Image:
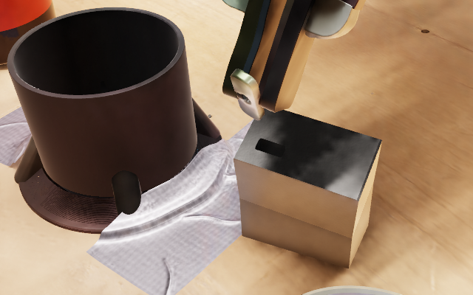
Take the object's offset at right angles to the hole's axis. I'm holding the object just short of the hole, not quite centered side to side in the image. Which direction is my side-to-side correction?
Rightward.
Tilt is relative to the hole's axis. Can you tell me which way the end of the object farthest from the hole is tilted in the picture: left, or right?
Left
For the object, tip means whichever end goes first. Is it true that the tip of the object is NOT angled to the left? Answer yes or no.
yes
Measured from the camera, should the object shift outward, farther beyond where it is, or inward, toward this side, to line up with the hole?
Outward
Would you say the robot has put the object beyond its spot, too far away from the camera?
No
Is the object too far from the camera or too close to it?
Too close to the camera, by 7.7 mm.
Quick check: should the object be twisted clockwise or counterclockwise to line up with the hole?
counterclockwise
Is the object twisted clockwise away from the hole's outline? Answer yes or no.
Yes
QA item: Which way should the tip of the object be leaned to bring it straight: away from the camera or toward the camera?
The tip should be leaned 11° toward the camera.
